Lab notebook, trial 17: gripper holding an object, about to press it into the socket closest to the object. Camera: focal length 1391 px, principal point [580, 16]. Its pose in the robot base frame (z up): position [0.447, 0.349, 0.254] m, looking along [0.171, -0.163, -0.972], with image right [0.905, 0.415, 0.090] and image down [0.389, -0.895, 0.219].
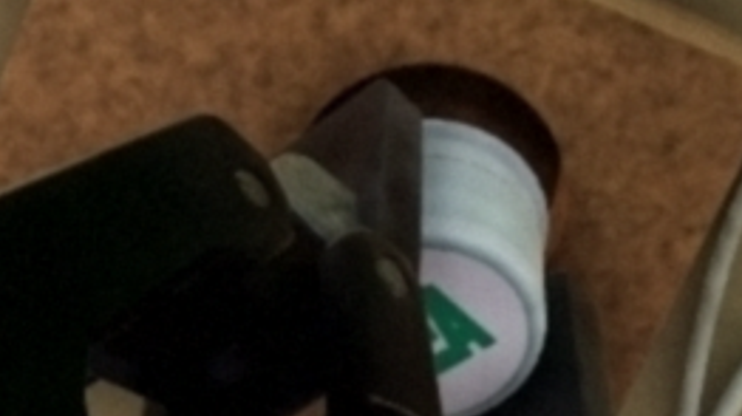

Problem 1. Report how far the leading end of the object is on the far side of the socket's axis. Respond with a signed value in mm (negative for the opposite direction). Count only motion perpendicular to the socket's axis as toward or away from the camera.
2.2
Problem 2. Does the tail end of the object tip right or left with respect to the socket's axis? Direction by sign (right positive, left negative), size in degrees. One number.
1
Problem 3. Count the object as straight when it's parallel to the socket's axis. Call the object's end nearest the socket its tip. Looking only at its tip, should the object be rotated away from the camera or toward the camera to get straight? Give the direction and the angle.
Away from the camera, 13°
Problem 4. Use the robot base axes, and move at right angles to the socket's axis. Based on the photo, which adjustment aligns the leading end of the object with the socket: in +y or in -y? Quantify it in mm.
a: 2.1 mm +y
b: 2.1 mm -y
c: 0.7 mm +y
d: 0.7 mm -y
a
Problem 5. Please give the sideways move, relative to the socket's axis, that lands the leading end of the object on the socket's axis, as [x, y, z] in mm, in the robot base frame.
[-0.6, 2.1, 0.0]
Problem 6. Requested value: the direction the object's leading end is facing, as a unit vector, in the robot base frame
[-0.09, 0.20, -0.98]
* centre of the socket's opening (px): [428, 198]
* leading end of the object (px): [426, 224]
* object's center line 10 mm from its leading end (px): [424, 268]
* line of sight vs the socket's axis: 20 degrees
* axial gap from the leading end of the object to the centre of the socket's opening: 4.1 mm
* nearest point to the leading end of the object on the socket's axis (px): [428, 208]
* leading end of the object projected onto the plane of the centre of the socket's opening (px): [426, 213]
